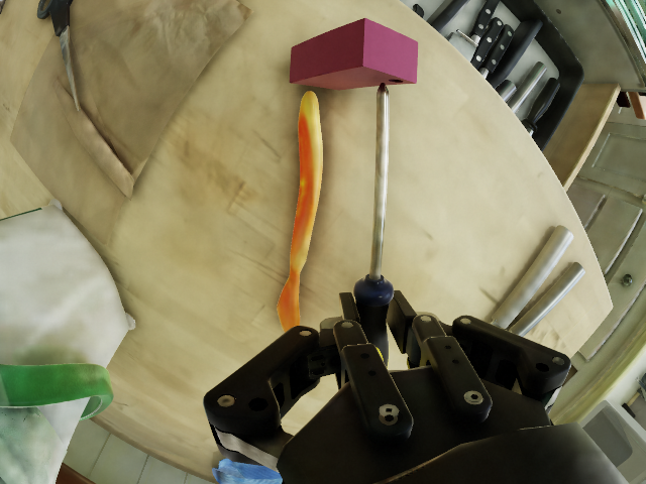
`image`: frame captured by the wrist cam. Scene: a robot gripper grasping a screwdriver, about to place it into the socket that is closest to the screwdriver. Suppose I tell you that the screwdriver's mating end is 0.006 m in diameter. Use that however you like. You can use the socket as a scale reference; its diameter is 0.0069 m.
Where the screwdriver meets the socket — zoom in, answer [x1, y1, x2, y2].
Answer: [320, 50, 430, 160]
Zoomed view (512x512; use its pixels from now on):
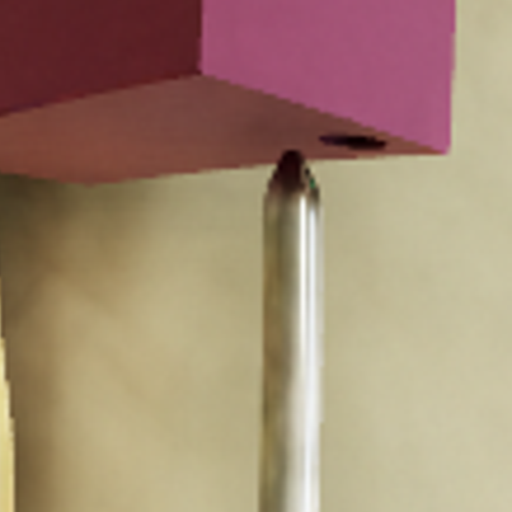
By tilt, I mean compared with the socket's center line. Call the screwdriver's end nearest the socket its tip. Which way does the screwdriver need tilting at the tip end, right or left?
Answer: Right
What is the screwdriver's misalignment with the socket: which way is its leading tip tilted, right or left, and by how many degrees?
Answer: Left, 3 degrees
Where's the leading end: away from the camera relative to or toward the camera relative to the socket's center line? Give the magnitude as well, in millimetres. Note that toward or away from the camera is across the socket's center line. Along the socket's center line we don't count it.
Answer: Can't tell exactly from this view: probably between 6.0 mm toward and 4.0 mm away. A closer look or another angle would help.
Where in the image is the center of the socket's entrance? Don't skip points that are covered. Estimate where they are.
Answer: (353, 141)
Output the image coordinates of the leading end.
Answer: (292, 151)
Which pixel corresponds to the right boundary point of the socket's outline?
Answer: (388, 145)
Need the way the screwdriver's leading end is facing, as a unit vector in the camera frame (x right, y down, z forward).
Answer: [-0.01, -0.94, -0.35]
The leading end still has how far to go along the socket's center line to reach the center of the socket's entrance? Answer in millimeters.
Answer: 1.6 mm
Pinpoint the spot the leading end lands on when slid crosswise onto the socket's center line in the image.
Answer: (352, 156)
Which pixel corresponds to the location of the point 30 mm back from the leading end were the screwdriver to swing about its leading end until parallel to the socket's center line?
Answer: (272, 441)
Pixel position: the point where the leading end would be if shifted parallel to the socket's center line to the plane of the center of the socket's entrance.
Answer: (293, 136)
